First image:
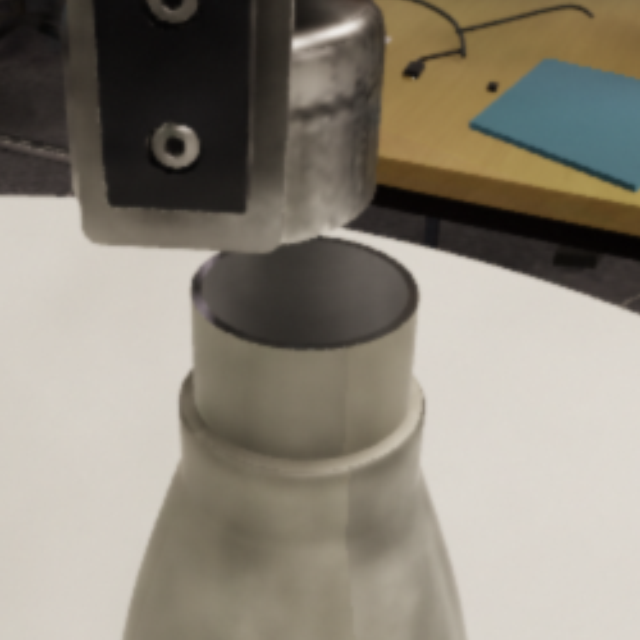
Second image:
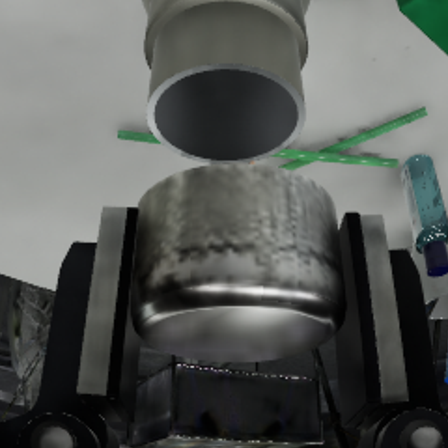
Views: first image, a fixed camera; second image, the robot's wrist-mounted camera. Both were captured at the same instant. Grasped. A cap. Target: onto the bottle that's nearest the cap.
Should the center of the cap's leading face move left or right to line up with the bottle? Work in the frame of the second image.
Left

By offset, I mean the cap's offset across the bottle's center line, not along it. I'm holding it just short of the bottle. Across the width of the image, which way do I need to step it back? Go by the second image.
To the left.

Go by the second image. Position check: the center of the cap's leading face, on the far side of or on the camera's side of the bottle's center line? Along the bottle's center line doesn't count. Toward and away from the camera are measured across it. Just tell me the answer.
Far side

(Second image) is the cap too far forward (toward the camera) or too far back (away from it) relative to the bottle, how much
too far back, 10.8 mm
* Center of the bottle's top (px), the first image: (305, 286)
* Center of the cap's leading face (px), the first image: (226, 188)
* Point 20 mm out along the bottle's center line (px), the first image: (309, 154)
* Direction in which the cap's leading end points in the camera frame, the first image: [-0.04, 0.89, 0.45]
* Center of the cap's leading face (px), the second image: (236, 213)
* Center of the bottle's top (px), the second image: (226, 119)
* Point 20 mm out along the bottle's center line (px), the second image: (226, 205)
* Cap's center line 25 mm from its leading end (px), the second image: (236, 331)
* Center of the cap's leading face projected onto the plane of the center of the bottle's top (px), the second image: (235, 151)
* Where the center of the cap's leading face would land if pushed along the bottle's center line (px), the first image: (227, 290)
